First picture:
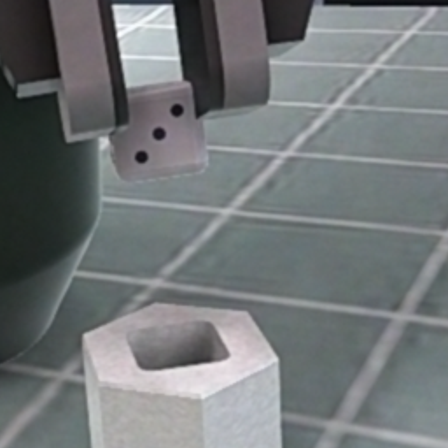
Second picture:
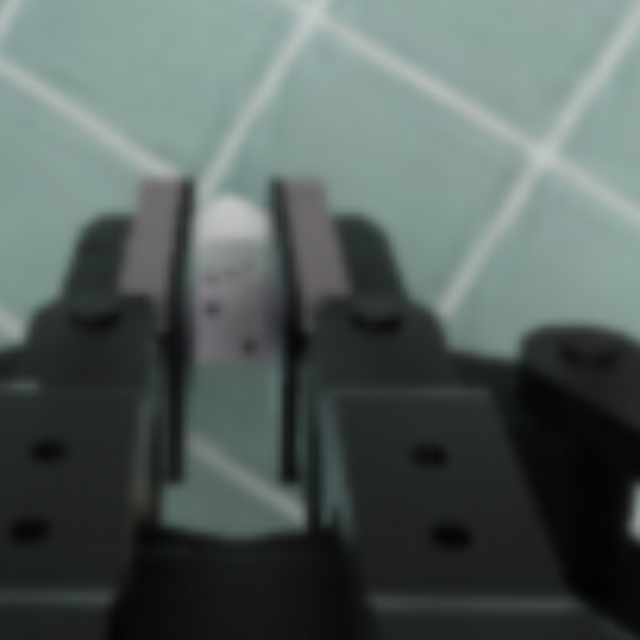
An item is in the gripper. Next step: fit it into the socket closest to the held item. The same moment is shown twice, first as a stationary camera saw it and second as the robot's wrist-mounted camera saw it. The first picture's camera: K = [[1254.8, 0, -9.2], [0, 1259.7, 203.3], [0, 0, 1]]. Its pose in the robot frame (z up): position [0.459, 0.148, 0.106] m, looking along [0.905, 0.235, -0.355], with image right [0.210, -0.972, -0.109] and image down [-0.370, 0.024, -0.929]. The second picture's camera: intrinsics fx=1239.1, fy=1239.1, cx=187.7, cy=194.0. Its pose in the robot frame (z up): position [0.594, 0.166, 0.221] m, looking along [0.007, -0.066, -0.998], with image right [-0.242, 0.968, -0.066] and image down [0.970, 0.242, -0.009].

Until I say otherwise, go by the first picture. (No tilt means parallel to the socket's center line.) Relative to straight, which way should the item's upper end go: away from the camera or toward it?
Its upper end should go toward the camera.
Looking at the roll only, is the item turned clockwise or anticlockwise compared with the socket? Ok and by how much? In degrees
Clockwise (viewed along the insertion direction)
5° clockwise
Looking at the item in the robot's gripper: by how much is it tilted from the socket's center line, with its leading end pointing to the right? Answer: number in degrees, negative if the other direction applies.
4
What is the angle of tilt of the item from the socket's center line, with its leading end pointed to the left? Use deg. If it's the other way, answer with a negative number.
-4
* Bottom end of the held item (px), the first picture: (160, 175)
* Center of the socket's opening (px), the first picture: (176, 344)
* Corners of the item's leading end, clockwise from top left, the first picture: (113, 177), (199, 164), (211, 173), (119, 186)
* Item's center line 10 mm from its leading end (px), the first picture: (150, 96)
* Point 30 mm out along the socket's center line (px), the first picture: (162, 127)
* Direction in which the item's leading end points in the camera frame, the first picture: [0.15, 0.98, 0.12]
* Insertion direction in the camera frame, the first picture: [0.11, 0.93, 0.35]
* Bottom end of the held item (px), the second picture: (230, 300)
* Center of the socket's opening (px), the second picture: (232, 278)
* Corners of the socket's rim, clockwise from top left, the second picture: (191, 242), (268, 238), (273, 315), (195, 319)
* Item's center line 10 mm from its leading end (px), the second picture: (230, 324)
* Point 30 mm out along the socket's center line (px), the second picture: (225, 292)
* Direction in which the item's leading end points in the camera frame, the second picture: [0.03, -0.23, 0.97]
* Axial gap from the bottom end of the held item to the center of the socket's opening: 23.2 mm
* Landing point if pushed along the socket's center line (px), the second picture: (235, 289)
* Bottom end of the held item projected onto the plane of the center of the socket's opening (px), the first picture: (171, 339)
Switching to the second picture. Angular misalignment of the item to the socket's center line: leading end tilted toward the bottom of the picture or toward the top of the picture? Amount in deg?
14° up
